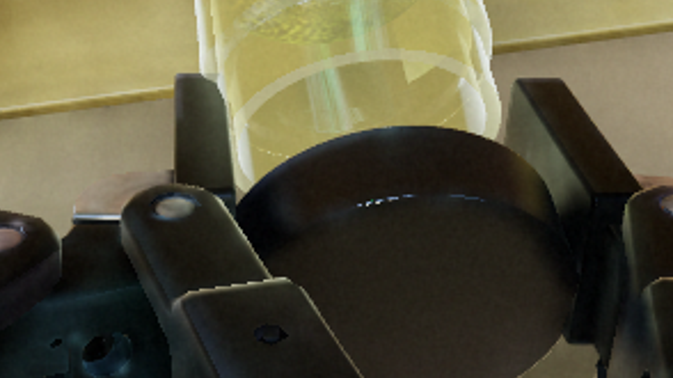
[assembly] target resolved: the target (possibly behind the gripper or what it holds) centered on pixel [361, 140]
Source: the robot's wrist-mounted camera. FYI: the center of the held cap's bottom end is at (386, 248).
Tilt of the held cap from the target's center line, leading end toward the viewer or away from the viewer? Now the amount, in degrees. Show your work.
Leading end at (386, 248)
10 mm back along its center line: (399, 308)
If it were straight, that would be at (400, 316)
The difference has a component of 6.9 px toward the viewer
At about 3.56 px/mm, that's 6.9 / 3.56 = 1.9 mm
Its rear end leans asin(1.9 / 10) = 11° that way, so its leading end points away from the viewer
Answer: Away, 11°

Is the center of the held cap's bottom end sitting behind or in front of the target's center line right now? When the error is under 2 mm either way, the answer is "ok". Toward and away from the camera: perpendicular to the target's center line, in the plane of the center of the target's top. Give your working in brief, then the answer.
Leading end at (386, 248), target at (361, 140)
Gap along the axis ≈ 15.6 mm
Pushed straight on, it lands at (366, 151)
Its miss has a component of 11.8 px away from the viewer
Scale that way ≈ 4.08 px/mm
Offset = 11.8 / 4.08 = 2.9 mm
Answer: Behind
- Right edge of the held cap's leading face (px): (554, 214)
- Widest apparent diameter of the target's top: 284 px
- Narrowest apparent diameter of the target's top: 160 px
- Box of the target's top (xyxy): [221, 49, 501, 214]
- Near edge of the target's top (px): (343, 53)
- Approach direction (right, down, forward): [-0.09, -0.80, 0.60]
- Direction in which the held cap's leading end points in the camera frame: [-0.06, -0.67, 0.74]
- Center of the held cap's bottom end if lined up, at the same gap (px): (381, 237)
